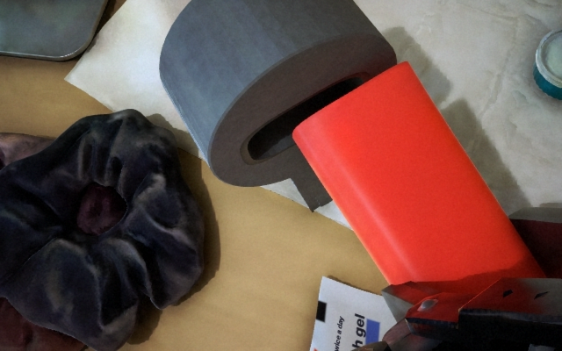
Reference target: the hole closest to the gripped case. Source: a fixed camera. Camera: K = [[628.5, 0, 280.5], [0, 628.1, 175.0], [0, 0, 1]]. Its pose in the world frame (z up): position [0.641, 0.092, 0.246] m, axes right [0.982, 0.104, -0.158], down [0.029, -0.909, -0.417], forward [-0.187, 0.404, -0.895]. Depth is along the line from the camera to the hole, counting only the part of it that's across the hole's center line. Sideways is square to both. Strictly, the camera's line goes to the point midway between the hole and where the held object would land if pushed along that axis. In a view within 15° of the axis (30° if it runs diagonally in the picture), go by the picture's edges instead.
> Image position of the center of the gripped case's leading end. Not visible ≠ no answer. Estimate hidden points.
[349, 99]
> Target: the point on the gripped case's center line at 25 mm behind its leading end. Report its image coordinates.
[393, 166]
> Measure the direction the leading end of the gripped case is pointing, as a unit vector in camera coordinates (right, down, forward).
[-0.50, -0.83, 0.23]
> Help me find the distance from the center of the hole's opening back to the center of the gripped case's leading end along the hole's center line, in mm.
5
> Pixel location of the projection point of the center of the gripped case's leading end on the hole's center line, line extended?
[313, 129]
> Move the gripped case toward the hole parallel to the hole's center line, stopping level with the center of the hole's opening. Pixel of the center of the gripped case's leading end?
[341, 89]
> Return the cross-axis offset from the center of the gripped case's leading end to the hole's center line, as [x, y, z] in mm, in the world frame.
[-11.1, -7.8, -5.3]
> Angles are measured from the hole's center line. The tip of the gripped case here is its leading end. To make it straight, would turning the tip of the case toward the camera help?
No
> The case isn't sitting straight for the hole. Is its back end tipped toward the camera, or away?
Away
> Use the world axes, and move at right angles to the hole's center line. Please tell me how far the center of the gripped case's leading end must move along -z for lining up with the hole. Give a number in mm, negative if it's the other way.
5
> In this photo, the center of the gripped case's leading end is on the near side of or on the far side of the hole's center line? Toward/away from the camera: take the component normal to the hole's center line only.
Near side
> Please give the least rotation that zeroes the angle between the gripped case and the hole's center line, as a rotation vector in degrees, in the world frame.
[-11, -7, 0]
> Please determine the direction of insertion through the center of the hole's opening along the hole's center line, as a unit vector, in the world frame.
[-0.58, 0.82, 0.00]
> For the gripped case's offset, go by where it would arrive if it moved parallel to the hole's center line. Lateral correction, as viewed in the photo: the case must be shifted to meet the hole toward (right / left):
Left
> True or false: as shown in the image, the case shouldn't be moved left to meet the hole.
False
